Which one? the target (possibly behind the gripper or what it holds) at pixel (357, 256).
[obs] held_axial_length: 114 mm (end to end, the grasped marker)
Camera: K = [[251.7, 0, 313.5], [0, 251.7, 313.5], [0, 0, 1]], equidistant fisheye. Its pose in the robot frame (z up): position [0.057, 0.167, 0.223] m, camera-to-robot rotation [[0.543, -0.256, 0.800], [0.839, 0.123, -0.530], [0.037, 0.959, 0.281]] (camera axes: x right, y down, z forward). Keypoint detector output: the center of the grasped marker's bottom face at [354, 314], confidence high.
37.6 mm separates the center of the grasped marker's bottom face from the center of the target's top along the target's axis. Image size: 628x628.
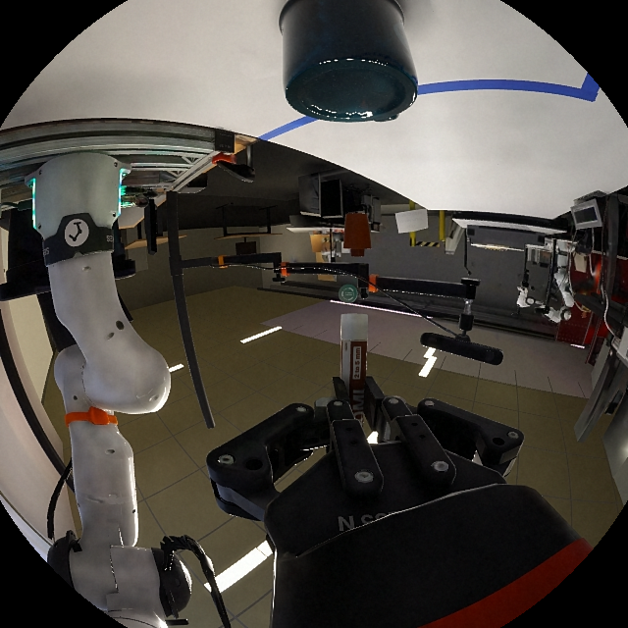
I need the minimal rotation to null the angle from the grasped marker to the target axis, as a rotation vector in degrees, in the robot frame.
[8, 19, 0]
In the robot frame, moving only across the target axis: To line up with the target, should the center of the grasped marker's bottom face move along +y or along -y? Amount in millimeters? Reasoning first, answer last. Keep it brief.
Move right ≈ 2.1 mm, along [0.40, 0.92, 0.00]
Move farther from the camera ≈ 8.9 mm, along [0.92, -0.40, 0.00]
y: 2.1 × 0.92 + 8.9 × -0.4 = -1.6 mm
=> 1.6 mm -y
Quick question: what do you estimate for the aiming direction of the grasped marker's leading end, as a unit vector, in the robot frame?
[0.32, -0.14, -0.94]
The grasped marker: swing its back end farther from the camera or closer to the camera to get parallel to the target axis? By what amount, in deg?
21° farther
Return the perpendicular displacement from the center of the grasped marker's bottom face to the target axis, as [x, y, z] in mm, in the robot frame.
[8.9, -1.7, 0.0]
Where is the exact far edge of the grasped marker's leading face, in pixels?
[354, 315]
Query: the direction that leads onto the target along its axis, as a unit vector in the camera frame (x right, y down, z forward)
[-0.04, -0.96, -0.28]
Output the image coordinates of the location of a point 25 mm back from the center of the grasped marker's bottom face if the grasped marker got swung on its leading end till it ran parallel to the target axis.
[353, 349]
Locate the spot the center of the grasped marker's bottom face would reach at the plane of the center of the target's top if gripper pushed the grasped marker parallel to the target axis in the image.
[354, 257]
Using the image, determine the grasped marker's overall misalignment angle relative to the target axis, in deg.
21
